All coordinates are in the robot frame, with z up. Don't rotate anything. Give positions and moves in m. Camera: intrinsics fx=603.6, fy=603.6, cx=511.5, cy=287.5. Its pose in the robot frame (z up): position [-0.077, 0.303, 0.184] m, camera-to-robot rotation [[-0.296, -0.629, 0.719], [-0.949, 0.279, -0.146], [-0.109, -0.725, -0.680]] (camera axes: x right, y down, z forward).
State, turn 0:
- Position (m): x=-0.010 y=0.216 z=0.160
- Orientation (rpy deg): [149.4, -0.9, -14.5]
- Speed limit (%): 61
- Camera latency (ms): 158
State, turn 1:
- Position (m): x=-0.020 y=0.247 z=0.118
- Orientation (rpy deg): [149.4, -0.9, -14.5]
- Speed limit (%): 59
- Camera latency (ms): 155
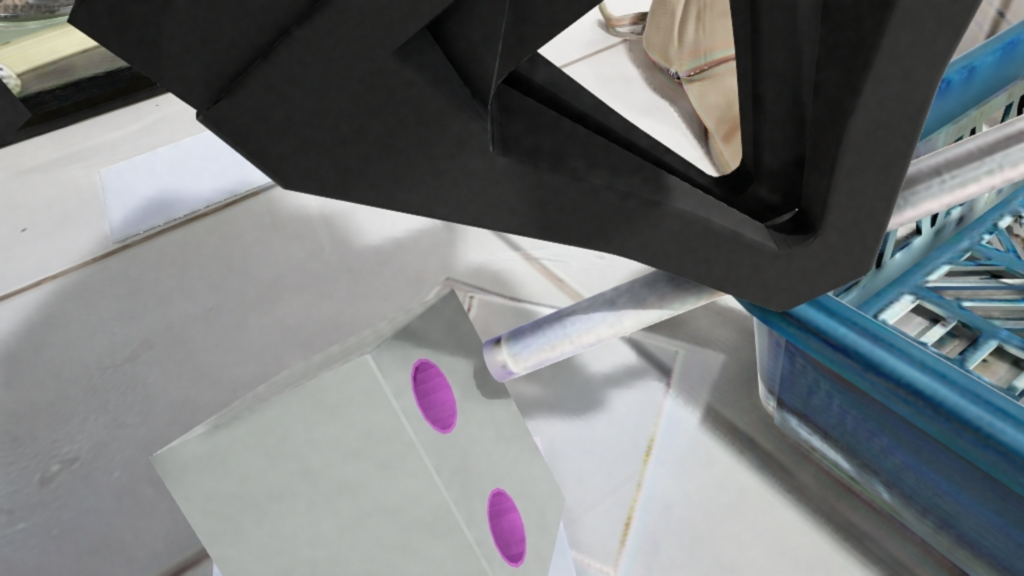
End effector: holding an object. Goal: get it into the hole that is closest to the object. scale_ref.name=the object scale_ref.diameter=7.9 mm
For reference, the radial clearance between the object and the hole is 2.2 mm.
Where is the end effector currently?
x=-0.020 y=0.247 z=0.118
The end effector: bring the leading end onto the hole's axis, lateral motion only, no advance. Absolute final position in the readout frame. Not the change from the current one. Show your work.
Now at x=-0.020 y=0.247 z=0.118
Move by x=-0.004 y=0.002 z=0.002
x: -0.020 - 0.004 = -0.024
y: 0.247 + 0.002 = 0.249
z: 0.118 + 0.002 = 0.120
Answer: x=-0.024 y=0.249 z=0.120
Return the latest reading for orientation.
[149.4, -0.9, -14.5]
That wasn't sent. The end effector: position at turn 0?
x=-0.010 y=0.216 z=0.160
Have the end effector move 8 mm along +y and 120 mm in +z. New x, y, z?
x=-0.020 y=0.255 z=0.238
